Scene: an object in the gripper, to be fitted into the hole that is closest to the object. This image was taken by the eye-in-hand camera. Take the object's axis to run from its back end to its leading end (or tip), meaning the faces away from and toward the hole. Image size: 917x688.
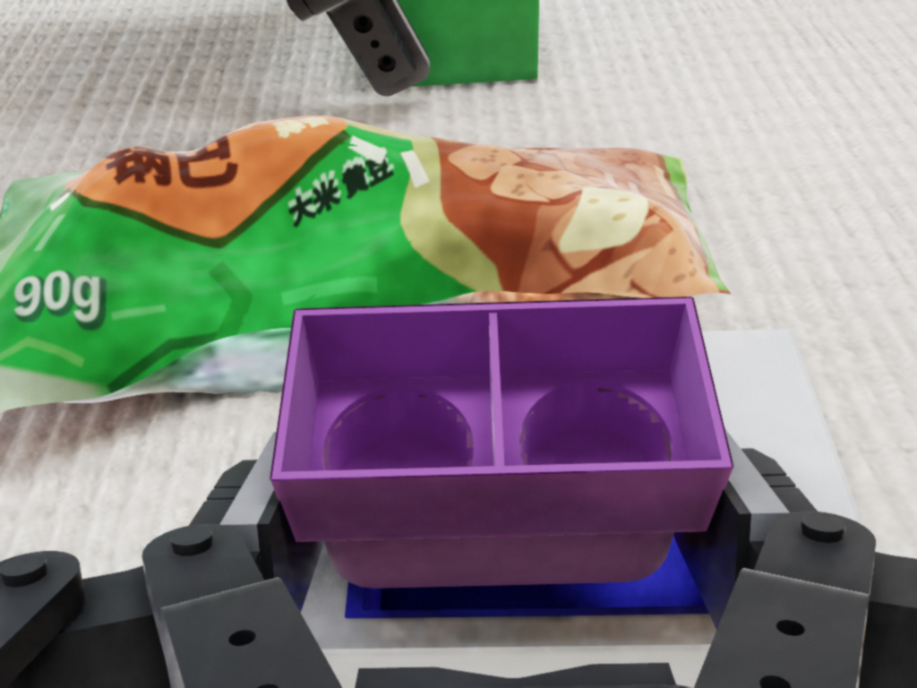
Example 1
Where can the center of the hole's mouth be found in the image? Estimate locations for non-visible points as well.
(543, 525)
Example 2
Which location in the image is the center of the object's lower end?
(496, 511)
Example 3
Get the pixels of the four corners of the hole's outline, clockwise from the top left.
(375, 457), (704, 450), (740, 605), (361, 610)
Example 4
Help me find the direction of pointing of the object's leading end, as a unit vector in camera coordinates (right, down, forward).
[0.04, 0.63, 0.77]
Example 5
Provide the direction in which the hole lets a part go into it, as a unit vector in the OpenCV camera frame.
[0.05, 0.70, 0.71]
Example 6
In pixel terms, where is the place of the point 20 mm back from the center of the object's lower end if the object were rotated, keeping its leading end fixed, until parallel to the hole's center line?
(494, 442)
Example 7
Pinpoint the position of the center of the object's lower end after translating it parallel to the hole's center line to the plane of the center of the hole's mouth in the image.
(497, 524)
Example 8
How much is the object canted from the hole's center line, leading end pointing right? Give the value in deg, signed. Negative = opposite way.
-1
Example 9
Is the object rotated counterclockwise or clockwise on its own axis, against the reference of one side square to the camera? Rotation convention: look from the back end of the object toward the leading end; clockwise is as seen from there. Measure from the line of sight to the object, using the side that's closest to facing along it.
Counterclockwise
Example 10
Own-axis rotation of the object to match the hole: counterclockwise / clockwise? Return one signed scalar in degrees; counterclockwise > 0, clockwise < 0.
-1
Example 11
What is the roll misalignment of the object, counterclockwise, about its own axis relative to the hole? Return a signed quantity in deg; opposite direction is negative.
+1
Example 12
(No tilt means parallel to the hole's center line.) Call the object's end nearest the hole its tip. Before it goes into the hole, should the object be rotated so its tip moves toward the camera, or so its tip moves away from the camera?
It should be rotated so its tip moves toward the camera.
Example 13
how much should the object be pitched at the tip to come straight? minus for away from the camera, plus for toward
+6°
